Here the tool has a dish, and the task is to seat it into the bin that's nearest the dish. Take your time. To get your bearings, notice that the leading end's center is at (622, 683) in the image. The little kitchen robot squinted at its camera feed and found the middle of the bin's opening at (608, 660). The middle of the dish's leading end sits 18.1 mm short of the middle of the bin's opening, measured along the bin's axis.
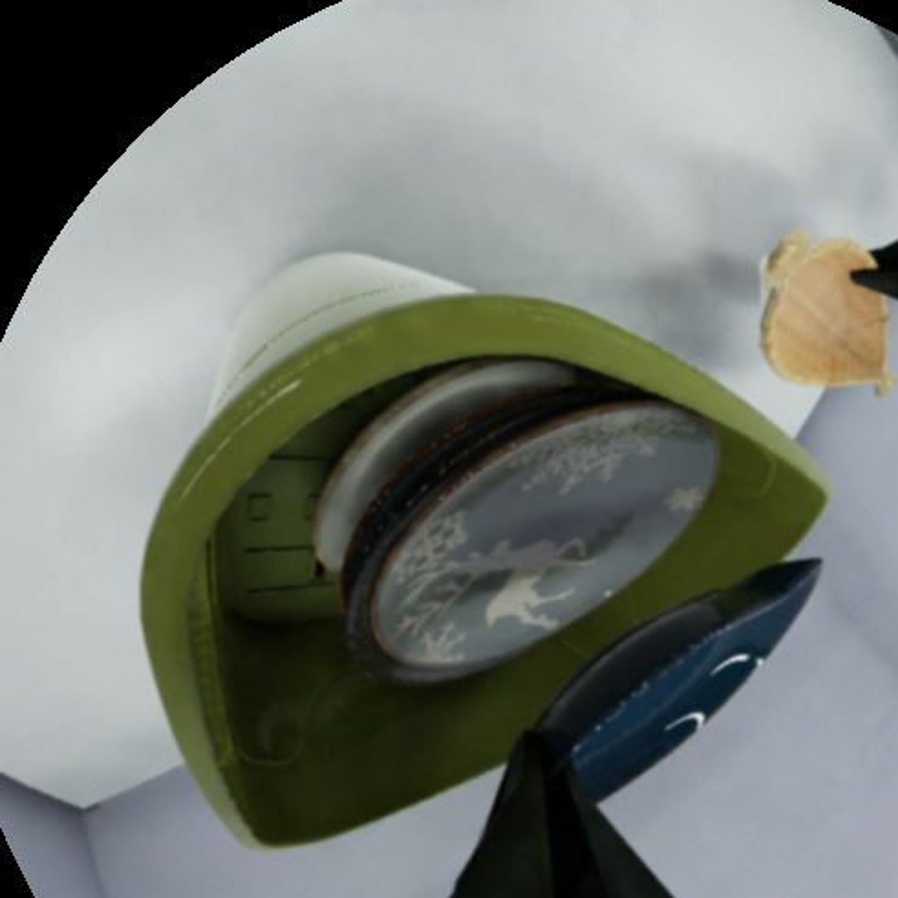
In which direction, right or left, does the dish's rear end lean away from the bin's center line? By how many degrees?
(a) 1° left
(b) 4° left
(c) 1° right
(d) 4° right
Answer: d

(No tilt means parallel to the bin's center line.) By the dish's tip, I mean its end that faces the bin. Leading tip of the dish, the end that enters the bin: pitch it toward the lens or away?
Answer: Toward the lens

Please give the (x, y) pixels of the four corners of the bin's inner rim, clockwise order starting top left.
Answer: (193, 229), (837, 497), (644, 693), (263, 859)

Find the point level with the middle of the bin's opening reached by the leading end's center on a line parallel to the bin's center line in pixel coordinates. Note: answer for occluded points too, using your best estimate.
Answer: (600, 654)

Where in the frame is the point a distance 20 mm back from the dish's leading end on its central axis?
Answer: (649, 714)

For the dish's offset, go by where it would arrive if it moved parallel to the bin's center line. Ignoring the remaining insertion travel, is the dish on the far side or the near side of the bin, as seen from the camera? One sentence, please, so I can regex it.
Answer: It is on the near side.

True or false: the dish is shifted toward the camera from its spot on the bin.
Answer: True

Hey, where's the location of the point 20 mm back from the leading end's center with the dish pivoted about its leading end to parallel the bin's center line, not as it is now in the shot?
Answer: (647, 717)

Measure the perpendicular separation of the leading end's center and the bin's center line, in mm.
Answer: 20.7
